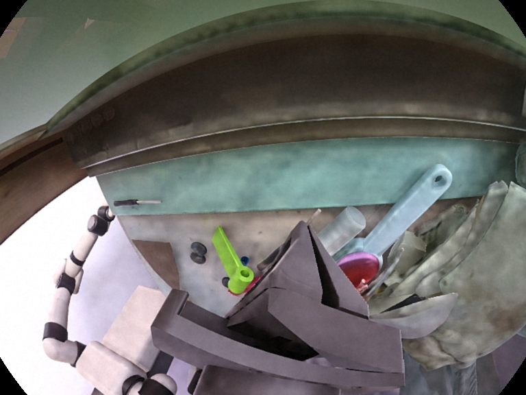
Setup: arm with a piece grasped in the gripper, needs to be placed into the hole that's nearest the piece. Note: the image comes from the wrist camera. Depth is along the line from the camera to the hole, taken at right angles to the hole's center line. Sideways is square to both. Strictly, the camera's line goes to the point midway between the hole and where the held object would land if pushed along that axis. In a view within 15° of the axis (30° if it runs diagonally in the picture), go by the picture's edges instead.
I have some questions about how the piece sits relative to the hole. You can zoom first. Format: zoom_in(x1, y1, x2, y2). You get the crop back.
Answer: zoom_in(200, 220, 300, 320)
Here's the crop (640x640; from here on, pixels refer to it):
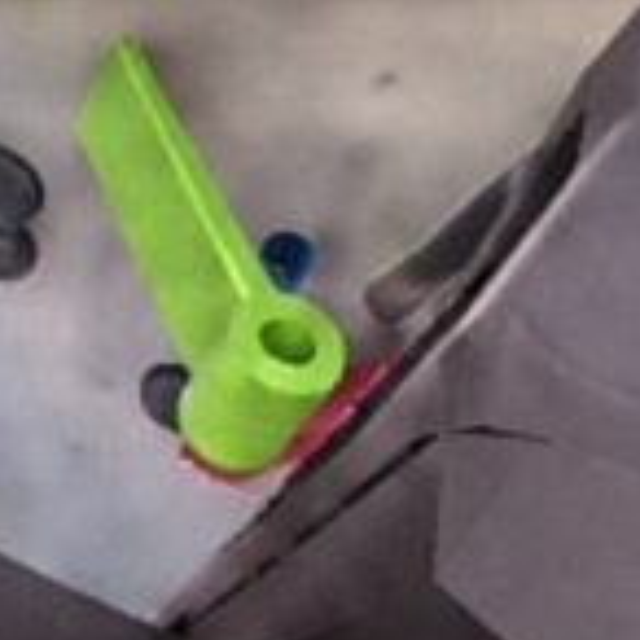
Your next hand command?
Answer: Swing the piece's rear end 11° left and 4° away from the camera, pivoting on its leading end. Shift the piece 8.1 mm left and 1.6 mm away from the camera. Then slide it straight in.
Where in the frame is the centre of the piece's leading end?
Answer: [387, 302]
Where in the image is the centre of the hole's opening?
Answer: [287, 342]
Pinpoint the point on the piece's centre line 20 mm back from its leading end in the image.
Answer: [473, 240]
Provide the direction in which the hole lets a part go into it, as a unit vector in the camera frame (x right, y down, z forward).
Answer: [-0.42, 0.76, 0.50]
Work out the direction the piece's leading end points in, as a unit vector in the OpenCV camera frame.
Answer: [-0.54, 0.61, 0.58]
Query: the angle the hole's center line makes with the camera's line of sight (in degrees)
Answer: 40°
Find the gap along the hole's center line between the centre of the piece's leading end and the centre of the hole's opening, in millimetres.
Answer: 21.2 mm
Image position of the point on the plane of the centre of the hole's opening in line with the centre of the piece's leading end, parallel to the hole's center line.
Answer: [327, 380]
